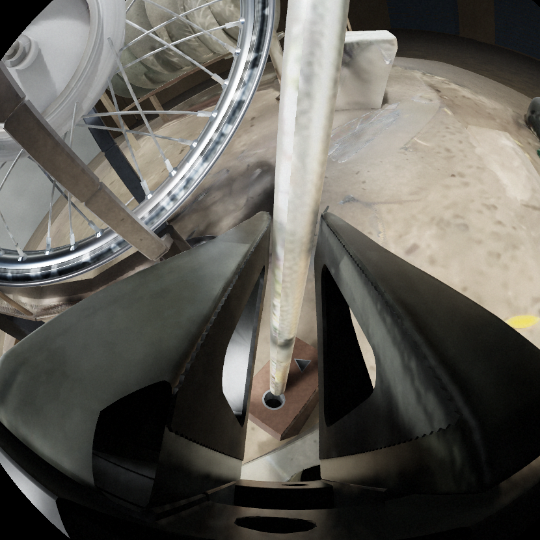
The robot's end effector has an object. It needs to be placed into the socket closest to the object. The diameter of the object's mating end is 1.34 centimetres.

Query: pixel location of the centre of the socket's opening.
(273, 399)
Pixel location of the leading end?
(277, 388)
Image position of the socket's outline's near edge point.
(272, 408)
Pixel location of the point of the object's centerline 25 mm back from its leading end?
(278, 380)
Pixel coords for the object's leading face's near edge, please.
(276, 395)
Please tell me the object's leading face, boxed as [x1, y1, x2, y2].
[269, 381, 285, 395]
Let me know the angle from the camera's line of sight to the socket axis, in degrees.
18
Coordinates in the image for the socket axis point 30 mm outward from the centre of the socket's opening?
(274, 387)
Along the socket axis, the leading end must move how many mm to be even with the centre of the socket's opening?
Unclear at this size: roughly 0 to 21 mm. A closer look would settle it.
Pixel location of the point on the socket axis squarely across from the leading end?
(273, 399)
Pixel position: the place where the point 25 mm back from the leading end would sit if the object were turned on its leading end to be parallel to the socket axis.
(278, 377)
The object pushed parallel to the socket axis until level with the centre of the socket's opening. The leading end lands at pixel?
(277, 388)
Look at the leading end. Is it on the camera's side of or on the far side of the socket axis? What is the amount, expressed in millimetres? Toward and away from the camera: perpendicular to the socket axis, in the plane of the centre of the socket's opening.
10.6 mm to the far side
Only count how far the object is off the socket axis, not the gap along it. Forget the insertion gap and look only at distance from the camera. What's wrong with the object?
Too far from the camera.
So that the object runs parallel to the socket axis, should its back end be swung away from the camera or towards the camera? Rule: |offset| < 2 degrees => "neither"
Away
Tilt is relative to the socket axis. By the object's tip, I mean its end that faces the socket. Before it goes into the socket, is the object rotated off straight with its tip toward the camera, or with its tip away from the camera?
It's rotated with its tip away from the camera.
